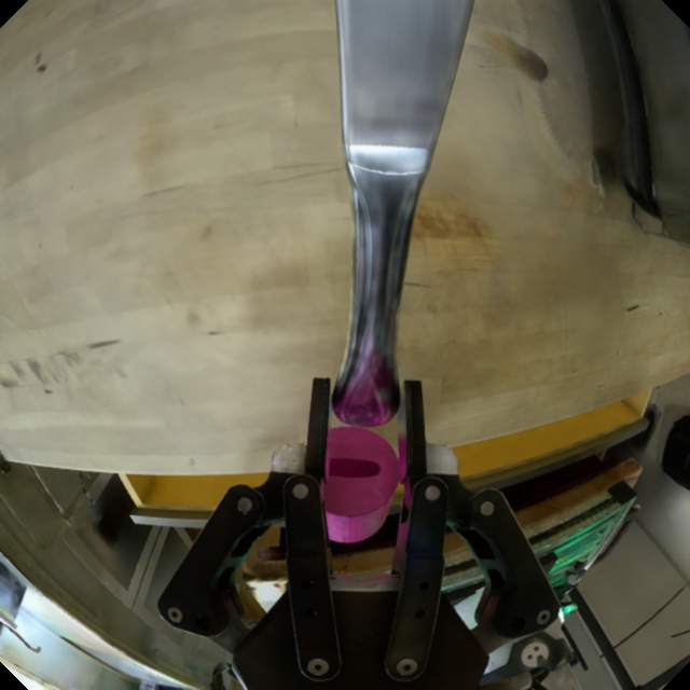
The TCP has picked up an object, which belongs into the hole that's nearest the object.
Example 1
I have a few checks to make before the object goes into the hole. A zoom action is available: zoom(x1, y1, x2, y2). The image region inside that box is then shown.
zoom(150, 130, 580, 560)
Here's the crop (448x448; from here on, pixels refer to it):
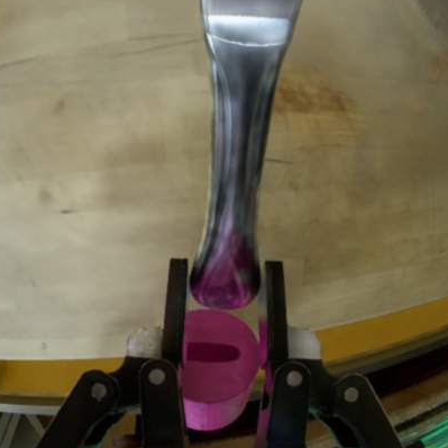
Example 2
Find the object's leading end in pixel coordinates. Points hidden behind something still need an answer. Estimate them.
(222, 305)
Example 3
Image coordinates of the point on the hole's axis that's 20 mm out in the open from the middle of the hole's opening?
(207, 331)
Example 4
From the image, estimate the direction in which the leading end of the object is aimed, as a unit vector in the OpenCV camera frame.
[0.01, 0.56, 0.83]
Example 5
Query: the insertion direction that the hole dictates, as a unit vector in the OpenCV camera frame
[-0.01, 0.75, 0.66]
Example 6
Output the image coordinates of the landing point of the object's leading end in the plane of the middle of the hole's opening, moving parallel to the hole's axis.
(220, 329)
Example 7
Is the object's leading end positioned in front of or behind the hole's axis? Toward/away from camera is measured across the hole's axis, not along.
behind
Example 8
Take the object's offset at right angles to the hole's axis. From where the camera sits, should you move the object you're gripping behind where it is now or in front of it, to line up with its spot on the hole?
In front
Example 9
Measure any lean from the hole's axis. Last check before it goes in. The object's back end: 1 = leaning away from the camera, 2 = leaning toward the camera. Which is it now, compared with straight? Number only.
2
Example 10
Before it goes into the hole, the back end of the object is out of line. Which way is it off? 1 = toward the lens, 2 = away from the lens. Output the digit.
1
